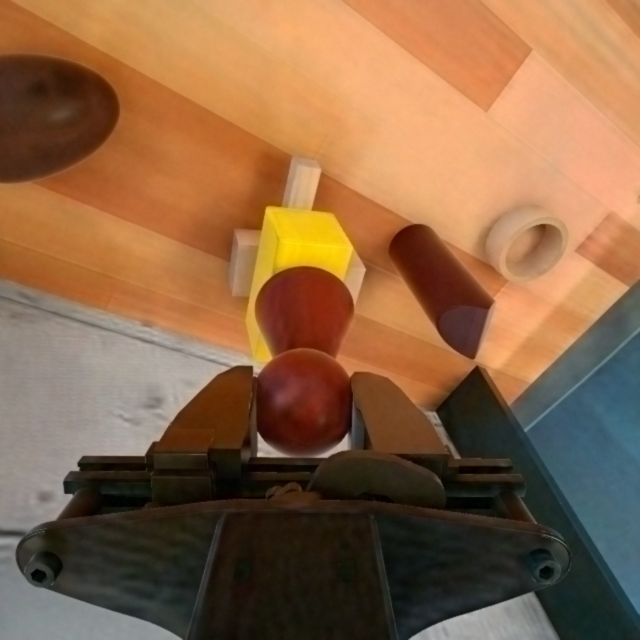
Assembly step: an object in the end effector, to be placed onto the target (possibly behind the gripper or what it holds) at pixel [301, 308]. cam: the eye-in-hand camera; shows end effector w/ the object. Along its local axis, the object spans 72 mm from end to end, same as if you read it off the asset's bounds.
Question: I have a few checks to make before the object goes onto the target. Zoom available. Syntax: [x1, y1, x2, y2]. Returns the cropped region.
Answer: [180, 190, 570, 580]
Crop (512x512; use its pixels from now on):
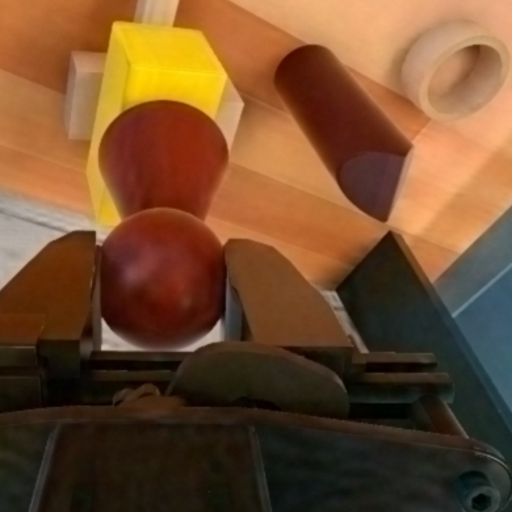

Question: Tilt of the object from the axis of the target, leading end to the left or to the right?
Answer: Right

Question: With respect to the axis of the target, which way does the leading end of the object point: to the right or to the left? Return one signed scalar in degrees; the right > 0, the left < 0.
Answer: 10

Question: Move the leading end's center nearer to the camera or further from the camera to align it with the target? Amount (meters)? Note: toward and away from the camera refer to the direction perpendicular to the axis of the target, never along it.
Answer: 0.0027 m further

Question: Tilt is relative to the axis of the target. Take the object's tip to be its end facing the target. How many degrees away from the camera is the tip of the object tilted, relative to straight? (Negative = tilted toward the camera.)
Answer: 11°

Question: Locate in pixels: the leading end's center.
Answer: [163, 158]

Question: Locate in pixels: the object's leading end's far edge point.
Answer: [180, 210]

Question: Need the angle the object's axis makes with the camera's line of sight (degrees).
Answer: 29

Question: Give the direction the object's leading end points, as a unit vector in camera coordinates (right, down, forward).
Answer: [-0.02, -0.51, 0.86]

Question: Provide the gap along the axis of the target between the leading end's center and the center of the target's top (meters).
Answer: 0.0055

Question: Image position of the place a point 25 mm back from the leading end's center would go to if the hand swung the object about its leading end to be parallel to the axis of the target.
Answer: [183, 212]

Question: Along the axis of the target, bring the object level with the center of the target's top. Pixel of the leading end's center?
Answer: [159, 147]
